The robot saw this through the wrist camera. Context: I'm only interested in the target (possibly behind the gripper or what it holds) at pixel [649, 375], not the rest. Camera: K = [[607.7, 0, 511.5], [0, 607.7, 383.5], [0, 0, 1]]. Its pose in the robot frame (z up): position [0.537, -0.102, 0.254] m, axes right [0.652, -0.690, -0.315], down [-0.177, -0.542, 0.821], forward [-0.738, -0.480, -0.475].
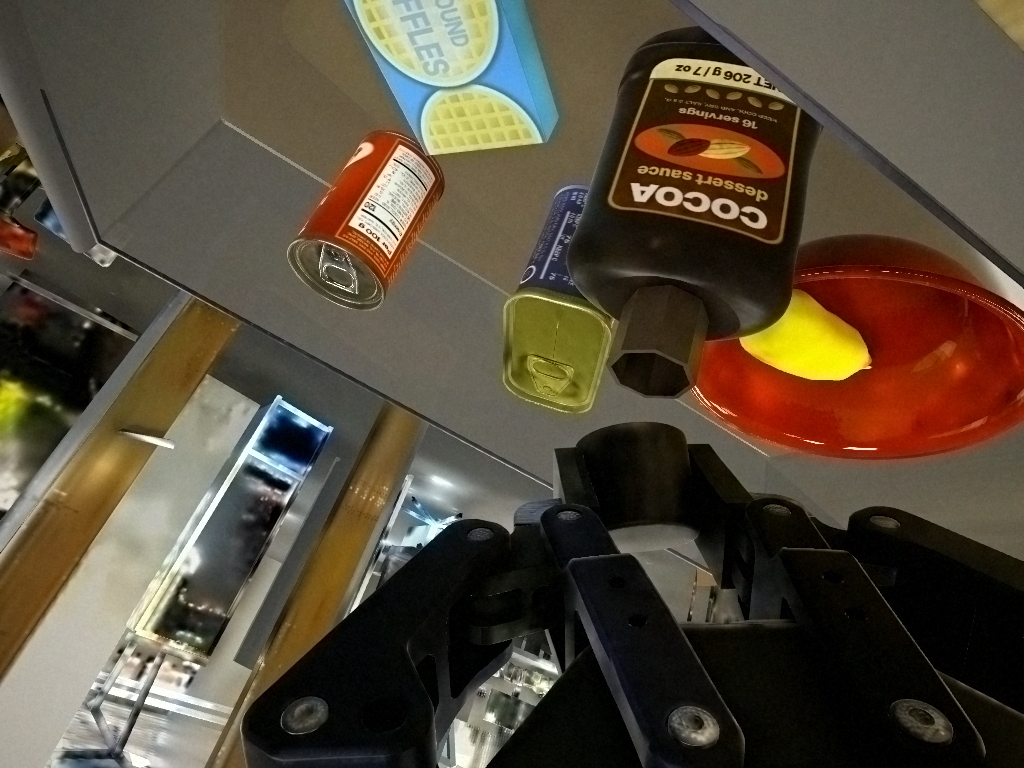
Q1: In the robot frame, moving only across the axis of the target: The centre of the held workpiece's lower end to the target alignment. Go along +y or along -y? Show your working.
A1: Move right ≈ 0.8 mm, along [0.73, -0.68, 0.00]
Move farther from the camera ≈ -5.6 mm, along [-0.68, -0.73, 0.00]
y: 0.8 × -0.68 + -5.6 × -0.73 = 3.5 mm
Answer: +y

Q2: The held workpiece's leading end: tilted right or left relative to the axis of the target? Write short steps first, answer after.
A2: Leading end at (629,444)
20 mm back along its center line: (638,515)
If it were straight, that would be at (612,510)
The difference has a component of 26.4 px right
At about 3.95 px/mm, that's 26.4 / 3.95 = 6.7 mm
Its tail end leans asin(6.7 / 20) = 20° that way, so its leading end points left
Answer: left

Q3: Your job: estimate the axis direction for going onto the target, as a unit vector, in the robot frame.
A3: [0.00, 0.00, -1.00]

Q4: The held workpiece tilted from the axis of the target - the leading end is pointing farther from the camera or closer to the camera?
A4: closer

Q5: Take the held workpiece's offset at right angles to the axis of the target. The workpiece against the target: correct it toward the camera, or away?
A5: toward the camera

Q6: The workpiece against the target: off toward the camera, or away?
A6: away

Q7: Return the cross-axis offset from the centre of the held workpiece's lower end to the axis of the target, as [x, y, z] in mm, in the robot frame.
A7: [4.4, 3.5, 0.0]

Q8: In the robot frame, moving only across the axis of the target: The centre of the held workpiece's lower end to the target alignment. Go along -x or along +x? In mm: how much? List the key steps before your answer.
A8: Move right ≈ 0.8 mm, along [0.73, -0.68, 0.00]
Move farther from the camera ≈ -5.6 mm, along [-0.68, -0.73, 0.00]
x: 0.8 × 0.73 + -5.6 × -0.68 = 4.4 mm
Answer: 4.4 mm +x

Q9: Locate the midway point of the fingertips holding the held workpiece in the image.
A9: (628,479)

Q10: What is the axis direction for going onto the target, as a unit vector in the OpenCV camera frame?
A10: [0.32, -0.82, 0.48]

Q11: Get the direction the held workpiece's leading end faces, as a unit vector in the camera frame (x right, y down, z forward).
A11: [-0.02, -0.88, 0.48]

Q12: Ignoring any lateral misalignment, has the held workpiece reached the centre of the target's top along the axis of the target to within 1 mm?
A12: no

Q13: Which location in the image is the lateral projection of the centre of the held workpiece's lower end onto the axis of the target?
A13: (634,435)

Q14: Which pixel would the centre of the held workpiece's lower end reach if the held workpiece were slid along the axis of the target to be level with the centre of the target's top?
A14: (644,385)

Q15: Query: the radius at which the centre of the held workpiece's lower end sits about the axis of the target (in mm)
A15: 5.6
